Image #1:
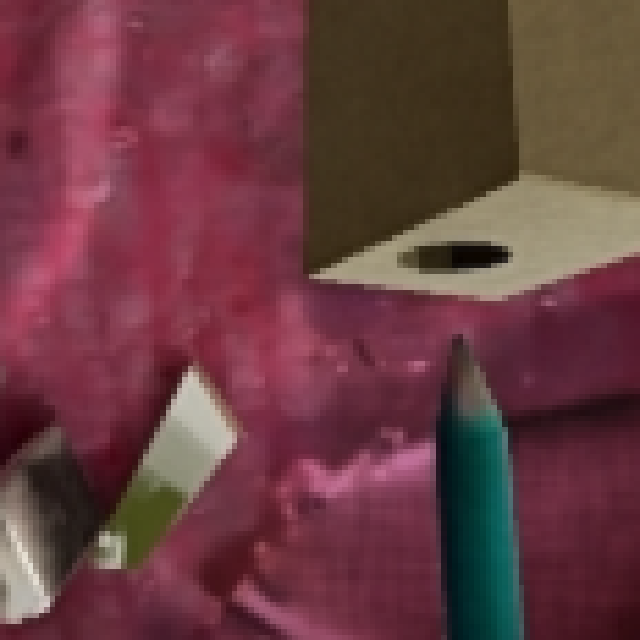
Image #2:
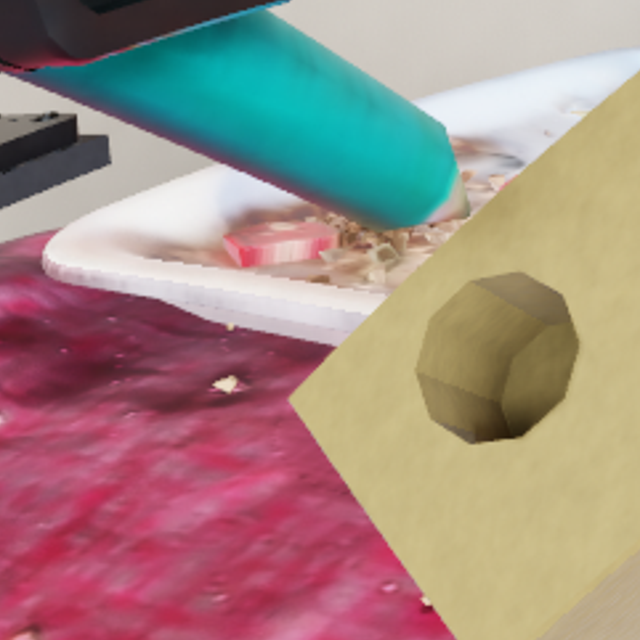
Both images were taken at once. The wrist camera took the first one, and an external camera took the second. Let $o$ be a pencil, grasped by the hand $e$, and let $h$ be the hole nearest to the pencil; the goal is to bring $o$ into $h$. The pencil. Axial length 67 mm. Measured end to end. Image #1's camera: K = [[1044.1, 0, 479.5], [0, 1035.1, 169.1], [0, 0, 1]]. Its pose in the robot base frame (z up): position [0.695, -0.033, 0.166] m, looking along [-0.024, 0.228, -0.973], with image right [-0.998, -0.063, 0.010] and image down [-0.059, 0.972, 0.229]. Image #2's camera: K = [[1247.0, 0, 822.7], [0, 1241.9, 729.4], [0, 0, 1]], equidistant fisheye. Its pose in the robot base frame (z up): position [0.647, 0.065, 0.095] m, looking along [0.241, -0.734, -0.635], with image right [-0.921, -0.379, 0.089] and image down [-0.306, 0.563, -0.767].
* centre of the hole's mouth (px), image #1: (454, 257)
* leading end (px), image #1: (459, 334)
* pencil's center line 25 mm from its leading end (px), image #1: (479, 618)
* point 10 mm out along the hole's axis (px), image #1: (458, 352)
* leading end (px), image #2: (465, 212)
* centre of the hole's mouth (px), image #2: (495, 357)
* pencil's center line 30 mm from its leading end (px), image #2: (160, 50)
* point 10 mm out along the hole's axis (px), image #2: (426, 325)
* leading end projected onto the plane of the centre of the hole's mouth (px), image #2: (526, 253)
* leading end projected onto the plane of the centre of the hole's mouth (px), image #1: (455, 237)

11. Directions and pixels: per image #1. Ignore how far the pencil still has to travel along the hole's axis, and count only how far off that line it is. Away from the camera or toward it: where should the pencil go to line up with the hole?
Away from it

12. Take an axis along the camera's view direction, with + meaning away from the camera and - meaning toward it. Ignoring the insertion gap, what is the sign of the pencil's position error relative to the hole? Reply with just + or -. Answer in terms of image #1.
-

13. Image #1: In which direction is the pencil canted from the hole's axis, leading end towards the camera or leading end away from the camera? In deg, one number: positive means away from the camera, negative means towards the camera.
-3

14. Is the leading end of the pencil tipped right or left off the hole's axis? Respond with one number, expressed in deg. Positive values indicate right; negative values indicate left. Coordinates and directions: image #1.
-1

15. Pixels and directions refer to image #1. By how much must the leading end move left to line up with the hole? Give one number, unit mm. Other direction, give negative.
0

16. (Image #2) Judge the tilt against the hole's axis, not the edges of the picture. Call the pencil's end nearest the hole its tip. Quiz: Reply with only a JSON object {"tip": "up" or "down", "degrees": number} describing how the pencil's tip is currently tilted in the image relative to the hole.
{"tip": "up", "degrees": 3}
